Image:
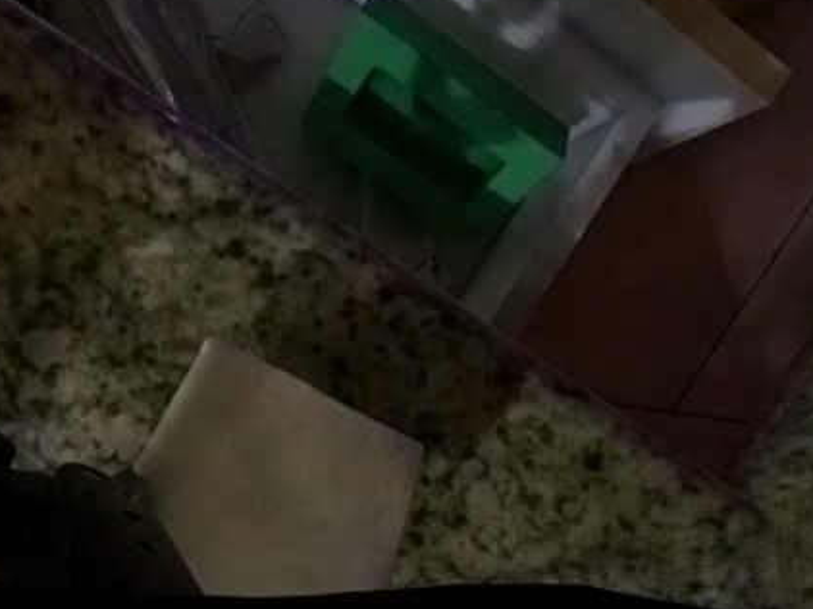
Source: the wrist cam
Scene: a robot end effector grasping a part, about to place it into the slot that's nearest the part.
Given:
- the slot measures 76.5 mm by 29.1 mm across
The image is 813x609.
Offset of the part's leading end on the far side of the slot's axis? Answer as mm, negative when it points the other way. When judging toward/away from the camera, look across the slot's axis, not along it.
-4
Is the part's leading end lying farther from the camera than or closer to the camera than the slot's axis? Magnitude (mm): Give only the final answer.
closer, 4 mm
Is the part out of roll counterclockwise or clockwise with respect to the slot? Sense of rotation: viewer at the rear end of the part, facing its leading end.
counterclockwise
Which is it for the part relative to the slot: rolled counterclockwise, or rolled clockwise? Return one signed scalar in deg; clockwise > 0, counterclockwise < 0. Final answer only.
-8
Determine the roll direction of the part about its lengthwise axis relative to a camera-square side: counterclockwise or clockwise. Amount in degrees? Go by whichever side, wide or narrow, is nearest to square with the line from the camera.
clockwise, 7 deg
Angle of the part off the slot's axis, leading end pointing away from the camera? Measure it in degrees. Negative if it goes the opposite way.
1
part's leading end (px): (306, 404)
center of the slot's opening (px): (422, 139)
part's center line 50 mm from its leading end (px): (242, 555)
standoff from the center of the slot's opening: 164 mm
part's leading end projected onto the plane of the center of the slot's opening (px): (425, 131)
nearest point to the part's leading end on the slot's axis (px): (304, 412)
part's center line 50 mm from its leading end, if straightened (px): (240, 555)
